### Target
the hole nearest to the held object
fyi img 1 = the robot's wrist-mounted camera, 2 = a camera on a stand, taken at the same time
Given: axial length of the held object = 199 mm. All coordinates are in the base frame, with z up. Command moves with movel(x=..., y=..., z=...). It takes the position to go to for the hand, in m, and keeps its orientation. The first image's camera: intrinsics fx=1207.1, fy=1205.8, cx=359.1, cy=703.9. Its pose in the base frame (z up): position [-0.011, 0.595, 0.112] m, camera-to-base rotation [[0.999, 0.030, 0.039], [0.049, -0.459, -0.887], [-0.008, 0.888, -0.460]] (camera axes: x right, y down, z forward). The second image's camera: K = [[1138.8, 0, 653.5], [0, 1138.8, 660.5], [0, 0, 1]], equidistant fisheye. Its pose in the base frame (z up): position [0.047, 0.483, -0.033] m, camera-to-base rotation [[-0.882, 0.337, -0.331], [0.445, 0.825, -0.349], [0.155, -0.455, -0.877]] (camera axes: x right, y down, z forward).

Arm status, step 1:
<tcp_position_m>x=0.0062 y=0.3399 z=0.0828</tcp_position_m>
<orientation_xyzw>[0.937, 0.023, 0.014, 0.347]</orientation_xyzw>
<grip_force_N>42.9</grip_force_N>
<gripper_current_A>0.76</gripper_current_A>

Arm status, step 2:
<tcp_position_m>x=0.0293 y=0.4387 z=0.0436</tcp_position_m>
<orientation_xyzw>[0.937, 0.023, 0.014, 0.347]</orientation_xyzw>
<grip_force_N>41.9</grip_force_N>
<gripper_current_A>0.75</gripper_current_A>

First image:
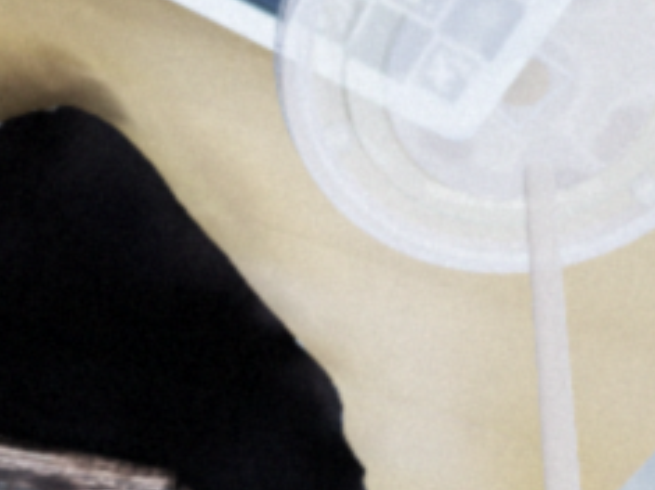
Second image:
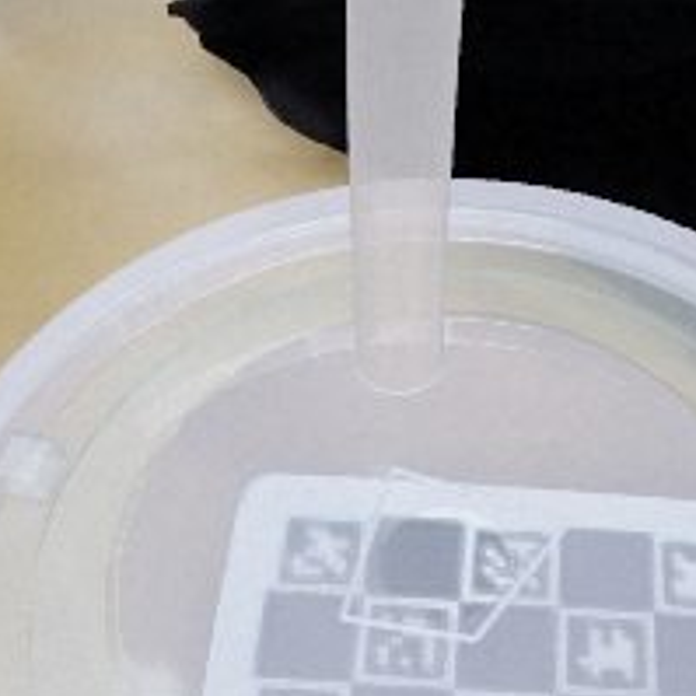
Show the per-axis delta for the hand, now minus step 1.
x=0.0231 y=0.0988 z=-0.0392

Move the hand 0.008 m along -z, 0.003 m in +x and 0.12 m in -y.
movel(x=0.0323, y=0.3187, z=0.0356)

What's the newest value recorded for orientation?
[0.937, 0.023, 0.014, 0.347]
